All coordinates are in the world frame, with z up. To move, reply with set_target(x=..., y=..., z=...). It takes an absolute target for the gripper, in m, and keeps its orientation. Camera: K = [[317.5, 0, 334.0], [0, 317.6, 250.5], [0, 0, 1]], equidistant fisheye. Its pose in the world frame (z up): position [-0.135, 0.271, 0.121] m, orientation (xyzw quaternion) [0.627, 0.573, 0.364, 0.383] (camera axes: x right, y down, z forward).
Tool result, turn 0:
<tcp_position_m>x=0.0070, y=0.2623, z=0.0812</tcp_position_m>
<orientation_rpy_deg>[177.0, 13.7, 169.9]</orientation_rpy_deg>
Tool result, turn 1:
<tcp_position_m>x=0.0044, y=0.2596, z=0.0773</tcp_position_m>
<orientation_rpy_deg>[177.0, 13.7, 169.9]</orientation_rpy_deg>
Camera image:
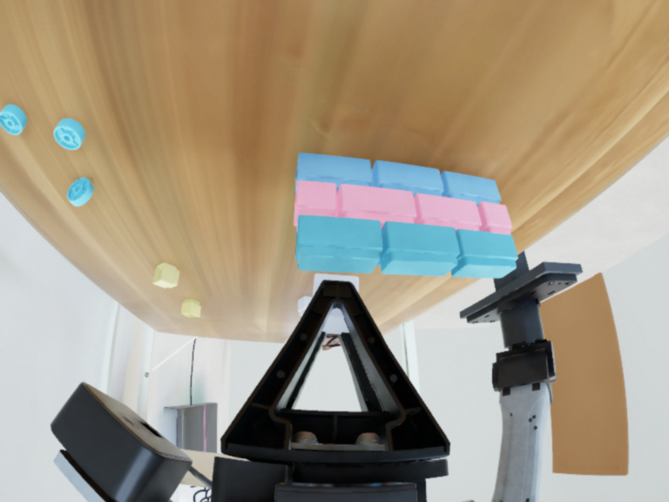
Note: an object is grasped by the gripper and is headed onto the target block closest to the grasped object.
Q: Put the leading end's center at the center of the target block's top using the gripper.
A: set_target(x=0.0004, y=0.2615, z=0.0681)
